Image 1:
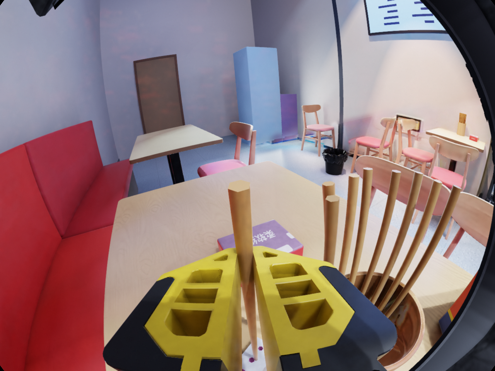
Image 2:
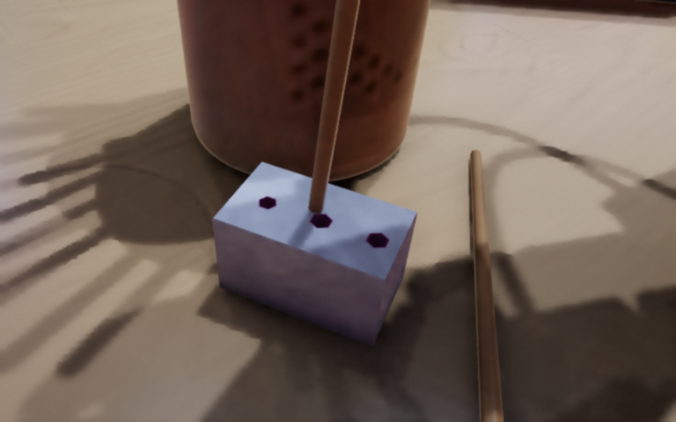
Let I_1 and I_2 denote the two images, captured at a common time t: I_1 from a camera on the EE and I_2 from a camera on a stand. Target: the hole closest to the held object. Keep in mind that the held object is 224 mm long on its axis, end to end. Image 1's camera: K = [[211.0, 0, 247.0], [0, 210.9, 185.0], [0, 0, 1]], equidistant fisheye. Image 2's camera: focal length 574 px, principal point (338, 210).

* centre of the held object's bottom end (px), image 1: (255, 359)
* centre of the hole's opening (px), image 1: (251, 360)
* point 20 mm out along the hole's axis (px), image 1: (250, 354)
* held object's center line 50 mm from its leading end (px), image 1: (254, 348)
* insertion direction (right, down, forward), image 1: [0.08, 0.90, 0.43]
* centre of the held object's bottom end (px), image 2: (315, 208)
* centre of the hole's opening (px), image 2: (321, 221)
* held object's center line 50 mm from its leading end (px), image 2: (339, 58)
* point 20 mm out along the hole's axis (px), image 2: (324, 169)
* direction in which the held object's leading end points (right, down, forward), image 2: [-0.14, 0.76, 0.64]
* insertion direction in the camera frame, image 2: [-0.07, 0.73, 0.68]
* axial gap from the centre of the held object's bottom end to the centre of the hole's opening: 0.8 mm
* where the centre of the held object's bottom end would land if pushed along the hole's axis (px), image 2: (315, 210)
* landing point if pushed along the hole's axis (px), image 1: (256, 359)
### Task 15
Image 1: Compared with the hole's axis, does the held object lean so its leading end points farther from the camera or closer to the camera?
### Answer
farther
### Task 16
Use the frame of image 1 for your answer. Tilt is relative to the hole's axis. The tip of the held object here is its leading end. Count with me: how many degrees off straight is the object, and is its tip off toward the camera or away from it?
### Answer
5 degrees, away from the camera.
